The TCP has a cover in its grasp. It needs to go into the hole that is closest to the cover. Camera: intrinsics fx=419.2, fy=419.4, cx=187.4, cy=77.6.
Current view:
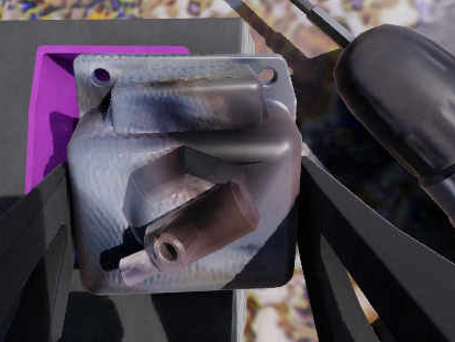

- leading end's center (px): (188, 169)
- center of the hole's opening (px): (109, 151)
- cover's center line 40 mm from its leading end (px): (191, 273)
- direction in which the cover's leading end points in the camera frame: [-0.01, -0.28, 0.96]
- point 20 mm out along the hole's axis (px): (81, 156)
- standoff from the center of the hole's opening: 2.02 cm
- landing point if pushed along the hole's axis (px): (203, 162)
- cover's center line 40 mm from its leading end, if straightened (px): (138, 193)

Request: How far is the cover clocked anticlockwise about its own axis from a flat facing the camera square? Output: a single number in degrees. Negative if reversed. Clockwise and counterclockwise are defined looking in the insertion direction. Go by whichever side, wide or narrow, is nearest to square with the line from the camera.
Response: -2

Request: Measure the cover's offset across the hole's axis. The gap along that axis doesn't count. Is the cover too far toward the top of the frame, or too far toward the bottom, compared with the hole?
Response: Too far toward the bottom

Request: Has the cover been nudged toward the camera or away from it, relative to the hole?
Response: Toward it

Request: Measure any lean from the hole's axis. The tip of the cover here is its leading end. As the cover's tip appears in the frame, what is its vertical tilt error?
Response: Tip tilted up

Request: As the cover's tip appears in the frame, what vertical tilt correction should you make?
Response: Tip tilted down

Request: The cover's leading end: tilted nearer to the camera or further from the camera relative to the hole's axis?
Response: further

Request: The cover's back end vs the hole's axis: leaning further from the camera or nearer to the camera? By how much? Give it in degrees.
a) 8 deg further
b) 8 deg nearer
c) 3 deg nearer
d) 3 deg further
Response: b
